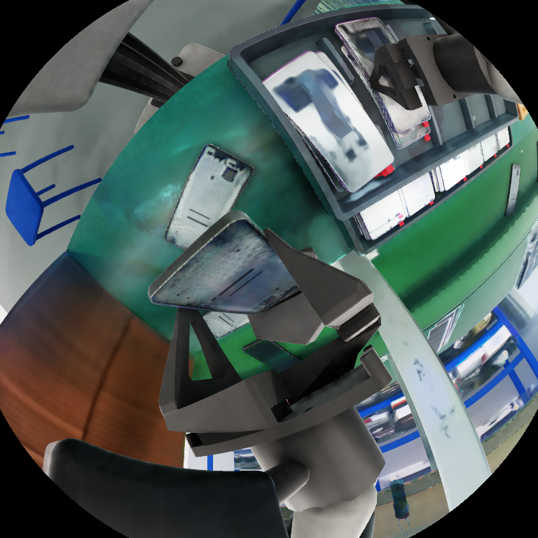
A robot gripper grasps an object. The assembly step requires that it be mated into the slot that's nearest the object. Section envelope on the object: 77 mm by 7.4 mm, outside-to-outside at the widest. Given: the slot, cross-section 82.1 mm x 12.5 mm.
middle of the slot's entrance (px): [284, 296]
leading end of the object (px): [282, 295]
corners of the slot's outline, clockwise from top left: [254, 306], [312, 275], [316, 284], [257, 315]
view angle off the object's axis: 19°
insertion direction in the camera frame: [0.39, 0.23, 0.89]
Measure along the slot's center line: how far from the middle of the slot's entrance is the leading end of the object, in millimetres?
Unclear at this size: roughly 0 to 16 mm. A closer look would settle it.
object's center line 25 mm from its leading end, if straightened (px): [274, 292]
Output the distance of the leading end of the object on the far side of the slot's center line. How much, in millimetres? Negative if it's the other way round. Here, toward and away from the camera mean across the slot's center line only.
2
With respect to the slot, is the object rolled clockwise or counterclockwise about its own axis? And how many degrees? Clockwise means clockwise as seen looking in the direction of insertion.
counterclockwise, 8°
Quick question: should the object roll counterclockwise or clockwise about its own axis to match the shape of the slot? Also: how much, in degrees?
clockwise, 8°
